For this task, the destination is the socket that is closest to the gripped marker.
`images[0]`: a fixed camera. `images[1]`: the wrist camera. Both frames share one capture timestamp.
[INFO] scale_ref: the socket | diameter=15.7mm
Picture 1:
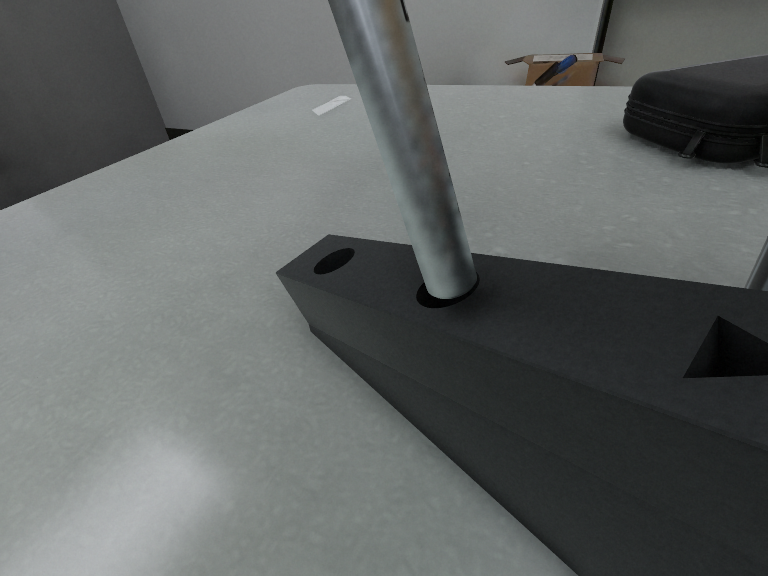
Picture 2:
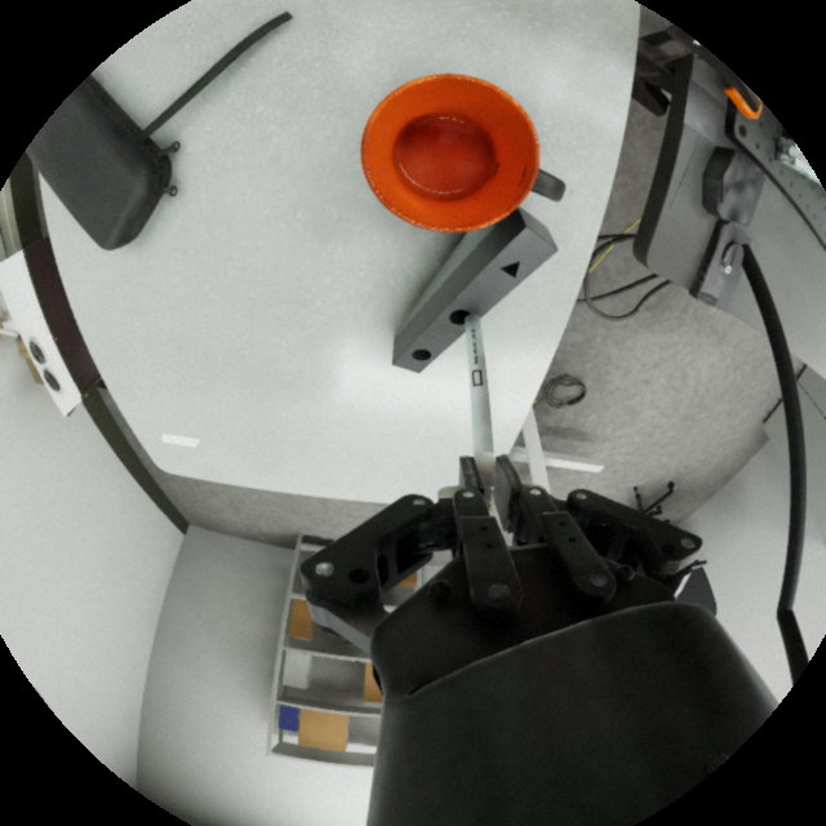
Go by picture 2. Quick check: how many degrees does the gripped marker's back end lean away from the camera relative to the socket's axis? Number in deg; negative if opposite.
-4

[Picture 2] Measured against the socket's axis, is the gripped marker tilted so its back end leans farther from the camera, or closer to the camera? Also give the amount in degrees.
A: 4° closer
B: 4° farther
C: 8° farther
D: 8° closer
A

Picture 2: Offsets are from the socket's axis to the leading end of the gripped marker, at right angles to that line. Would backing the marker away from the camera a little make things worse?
No
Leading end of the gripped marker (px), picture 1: x=452, y=286
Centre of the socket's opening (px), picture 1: x=447, y=286
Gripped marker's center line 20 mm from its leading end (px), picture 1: x=426, y=200
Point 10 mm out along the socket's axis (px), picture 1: x=433, y=252
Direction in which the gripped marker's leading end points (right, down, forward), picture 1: [0.33, 0.81, 0.49]
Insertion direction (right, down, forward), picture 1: [0.39, 0.79, 0.48]
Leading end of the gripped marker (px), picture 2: x=472, y=318
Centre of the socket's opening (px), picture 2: x=460, y=317
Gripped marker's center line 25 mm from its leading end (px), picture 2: x=475, y=346
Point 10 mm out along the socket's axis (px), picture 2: x=461, y=328
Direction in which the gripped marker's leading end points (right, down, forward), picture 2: [0.04, -0.87, 0.49]
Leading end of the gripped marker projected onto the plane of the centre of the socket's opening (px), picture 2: x=471, y=313
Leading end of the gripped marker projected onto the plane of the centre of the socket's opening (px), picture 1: x=459, y=303

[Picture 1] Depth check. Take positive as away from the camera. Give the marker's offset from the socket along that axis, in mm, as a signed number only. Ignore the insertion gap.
-8.5

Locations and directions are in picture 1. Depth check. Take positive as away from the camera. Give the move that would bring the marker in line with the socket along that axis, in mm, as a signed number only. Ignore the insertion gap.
+8.5
